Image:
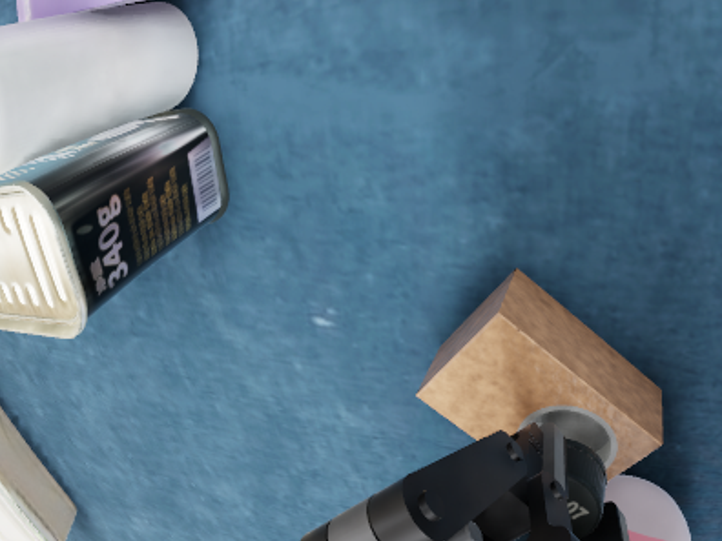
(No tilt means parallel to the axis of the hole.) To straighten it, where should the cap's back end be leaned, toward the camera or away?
It should be leaned away from the camera.

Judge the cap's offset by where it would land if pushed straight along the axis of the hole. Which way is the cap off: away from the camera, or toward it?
toward

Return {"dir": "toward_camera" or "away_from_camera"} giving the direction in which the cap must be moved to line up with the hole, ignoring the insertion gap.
{"dir": "away_from_camera"}

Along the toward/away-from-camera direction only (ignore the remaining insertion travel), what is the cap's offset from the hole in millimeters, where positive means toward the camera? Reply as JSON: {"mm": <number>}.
{"mm": 4.4}
